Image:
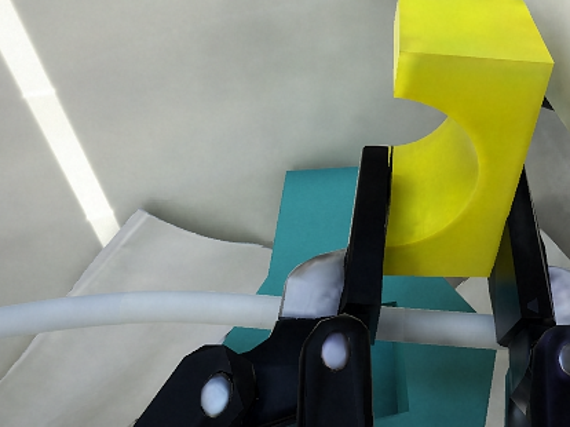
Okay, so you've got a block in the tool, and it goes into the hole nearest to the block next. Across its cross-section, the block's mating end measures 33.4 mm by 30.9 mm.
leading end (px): [432, 221]
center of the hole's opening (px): [358, 359]
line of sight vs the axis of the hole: 27 deg
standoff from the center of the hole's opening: 65.1 mm
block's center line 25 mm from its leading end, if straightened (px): [446, 150]
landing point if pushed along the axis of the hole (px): [404, 357]
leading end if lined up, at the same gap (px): [376, 221]
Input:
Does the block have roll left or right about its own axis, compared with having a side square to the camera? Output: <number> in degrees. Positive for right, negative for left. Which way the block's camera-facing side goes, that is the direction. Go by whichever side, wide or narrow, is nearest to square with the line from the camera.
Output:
13
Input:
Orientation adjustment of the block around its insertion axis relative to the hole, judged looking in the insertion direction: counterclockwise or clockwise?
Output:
counterclockwise
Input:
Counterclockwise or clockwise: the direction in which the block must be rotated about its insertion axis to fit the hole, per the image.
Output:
counterclockwise
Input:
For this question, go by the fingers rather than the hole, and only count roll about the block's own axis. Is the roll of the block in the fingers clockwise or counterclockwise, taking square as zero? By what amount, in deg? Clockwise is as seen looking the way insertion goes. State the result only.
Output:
0 deg
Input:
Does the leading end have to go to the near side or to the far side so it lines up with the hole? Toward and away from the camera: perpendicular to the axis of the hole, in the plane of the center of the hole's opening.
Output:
near side
